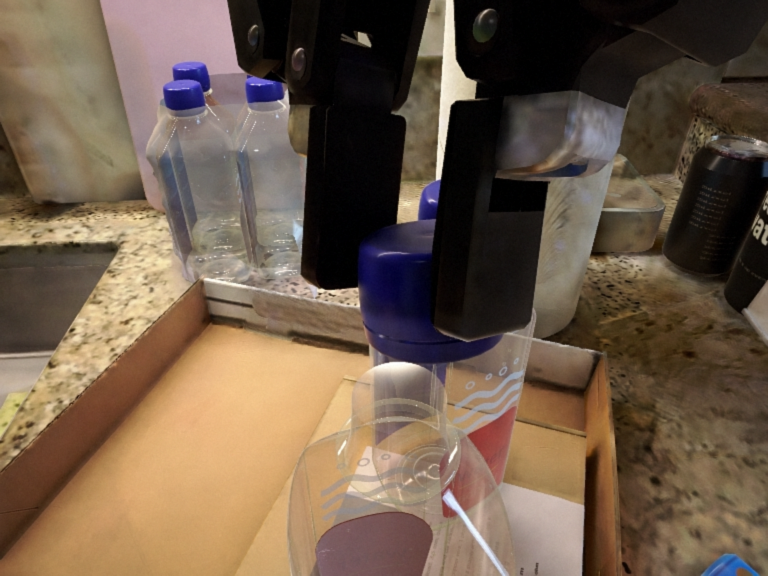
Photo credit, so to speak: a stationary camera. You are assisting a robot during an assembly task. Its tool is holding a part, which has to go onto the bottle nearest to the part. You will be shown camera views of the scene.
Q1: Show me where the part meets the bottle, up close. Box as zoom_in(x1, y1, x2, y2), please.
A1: zoom_in(310, 200, 620, 510)
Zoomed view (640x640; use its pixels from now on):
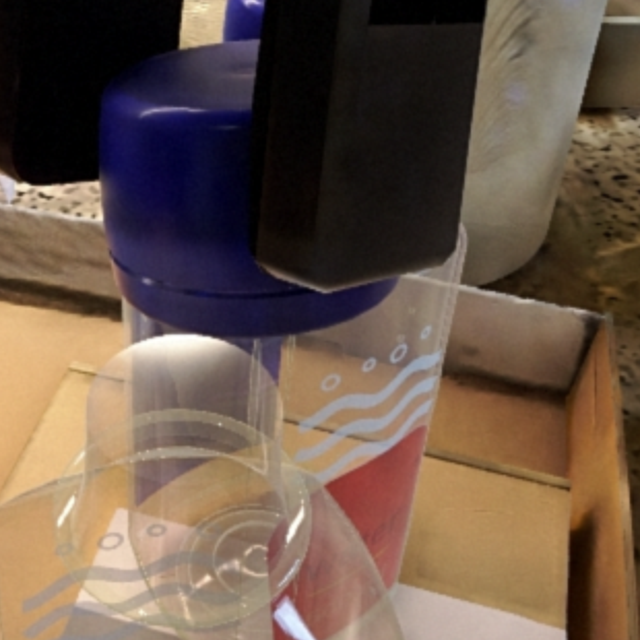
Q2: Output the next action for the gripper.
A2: Swing the part's back end 6° right and 15° toward the camera, pivoting on its leading end. Move the part 7.3 mm left. Then push it straight on.
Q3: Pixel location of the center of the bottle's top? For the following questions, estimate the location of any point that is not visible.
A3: (184, 404)
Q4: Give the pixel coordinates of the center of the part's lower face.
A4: (257, 272)
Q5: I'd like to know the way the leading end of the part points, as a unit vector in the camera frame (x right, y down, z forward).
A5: [0.08, 0.93, 0.35]
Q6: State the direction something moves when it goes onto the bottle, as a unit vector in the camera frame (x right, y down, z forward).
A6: [0.00, 0.81, 0.58]
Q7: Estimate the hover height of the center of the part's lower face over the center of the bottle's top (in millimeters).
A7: 19.5 mm
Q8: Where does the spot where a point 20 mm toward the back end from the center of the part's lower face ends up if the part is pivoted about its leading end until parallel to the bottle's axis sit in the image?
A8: (268, 109)
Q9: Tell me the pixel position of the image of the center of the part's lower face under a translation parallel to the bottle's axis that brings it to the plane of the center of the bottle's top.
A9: (248, 402)
